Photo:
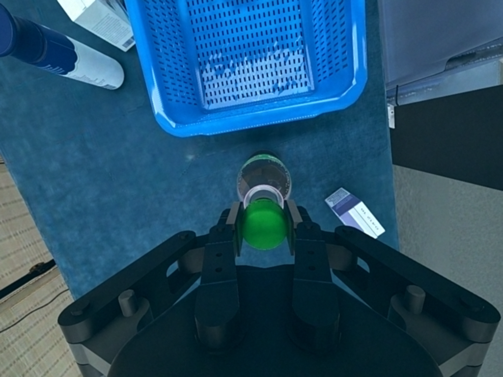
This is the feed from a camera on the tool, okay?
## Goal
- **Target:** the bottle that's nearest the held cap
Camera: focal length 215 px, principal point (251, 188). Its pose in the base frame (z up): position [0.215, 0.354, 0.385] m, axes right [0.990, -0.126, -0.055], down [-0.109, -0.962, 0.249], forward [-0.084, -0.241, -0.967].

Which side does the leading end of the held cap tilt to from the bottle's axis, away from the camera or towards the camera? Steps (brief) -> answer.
If it were straight, the held cap would be seen about 22° from end-on
It's seen about 27° from end-on
Its tail end leans 27 - 22 = 5° away from the camera, so its leading end points towards the camera
Answer: Towards
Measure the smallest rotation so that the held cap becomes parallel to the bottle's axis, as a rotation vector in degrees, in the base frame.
[-4, -1, 0]
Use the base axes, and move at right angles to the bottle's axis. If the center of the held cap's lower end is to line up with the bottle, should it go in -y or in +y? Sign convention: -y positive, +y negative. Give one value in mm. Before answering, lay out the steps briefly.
Move right ≈ 0.0 mm, along [0.99, -0.11, 0.00]
Move away from the camera ≈ -1.6 mm, along [-0.11, -0.99, 0.00]
y: 0.0 × -0.11 + -1.6 × -0.99 = 1.6 mm
Answer: -1.6
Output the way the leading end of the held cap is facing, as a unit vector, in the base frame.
[-0.01, 0.07, -1.00]
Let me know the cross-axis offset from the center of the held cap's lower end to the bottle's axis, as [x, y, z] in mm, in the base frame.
[0.2, 1.6, 0.0]
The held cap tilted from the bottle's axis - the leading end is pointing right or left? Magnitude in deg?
Left, 1 degree
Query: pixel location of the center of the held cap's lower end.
(263, 218)
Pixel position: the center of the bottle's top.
(263, 211)
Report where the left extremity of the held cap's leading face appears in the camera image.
(242, 218)
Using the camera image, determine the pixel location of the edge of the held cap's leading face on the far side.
(263, 237)
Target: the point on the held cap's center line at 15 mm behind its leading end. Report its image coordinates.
(264, 229)
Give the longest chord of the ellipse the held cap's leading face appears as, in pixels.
43 px
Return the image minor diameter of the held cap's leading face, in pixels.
39 px
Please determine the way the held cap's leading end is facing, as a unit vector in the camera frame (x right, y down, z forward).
[0.03, -0.32, 0.95]
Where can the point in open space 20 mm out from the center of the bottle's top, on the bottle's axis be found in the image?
(263, 221)
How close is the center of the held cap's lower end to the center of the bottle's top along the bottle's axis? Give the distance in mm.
11.1 mm
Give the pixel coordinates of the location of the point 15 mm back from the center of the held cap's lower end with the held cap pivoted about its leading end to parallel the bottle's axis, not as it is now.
(263, 227)
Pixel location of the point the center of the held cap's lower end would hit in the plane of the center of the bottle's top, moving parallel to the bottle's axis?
(263, 213)
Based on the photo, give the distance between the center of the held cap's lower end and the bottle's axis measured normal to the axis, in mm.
1.6 mm
